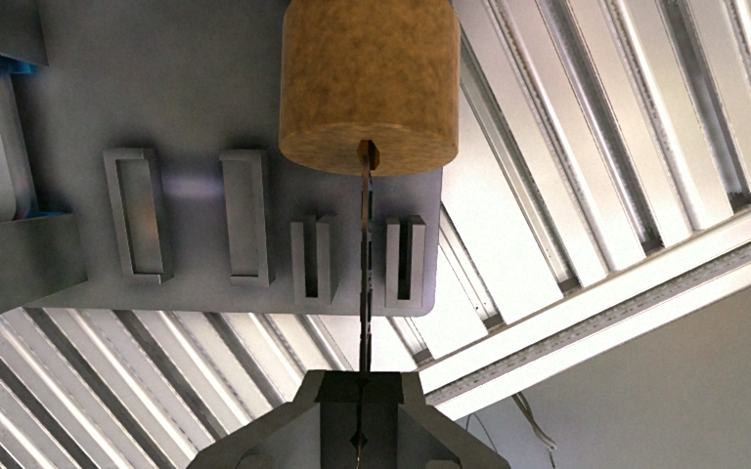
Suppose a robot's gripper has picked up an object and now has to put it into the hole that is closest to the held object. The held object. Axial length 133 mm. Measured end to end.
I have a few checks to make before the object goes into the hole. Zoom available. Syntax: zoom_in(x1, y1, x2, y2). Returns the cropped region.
zoom_in(230, 80, 580, 430)
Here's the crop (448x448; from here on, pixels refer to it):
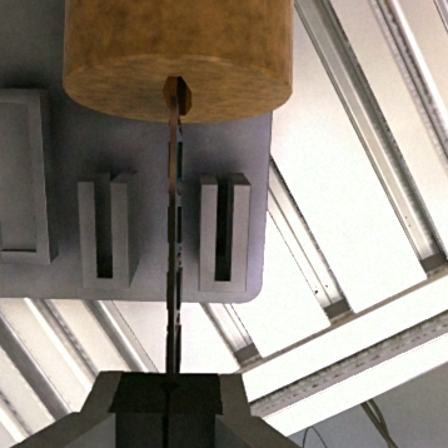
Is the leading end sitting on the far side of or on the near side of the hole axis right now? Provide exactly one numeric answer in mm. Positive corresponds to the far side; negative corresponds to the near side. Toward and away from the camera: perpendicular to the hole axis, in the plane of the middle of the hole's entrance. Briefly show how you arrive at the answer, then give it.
Leading end at [177, 114], hole at [178, 99]
Gap along the axis ≈ 3.0 mm
Pushed straight in, it lands at [177, 102]
Its miss has a component of 3.0 px to the far side
Scale that way ≈ 1.11 px/mm
Offset = 3.0 / 1.11 = 2.7 mm
Answer: 2.7
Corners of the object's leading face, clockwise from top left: [170, 95], [176, 95], [182, 128], [177, 128]
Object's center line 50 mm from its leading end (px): [174, 319]
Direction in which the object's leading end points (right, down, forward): [0.01, -1.00, 0.05]
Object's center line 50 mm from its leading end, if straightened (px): [171, 318]
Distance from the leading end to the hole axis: 2.7 mm
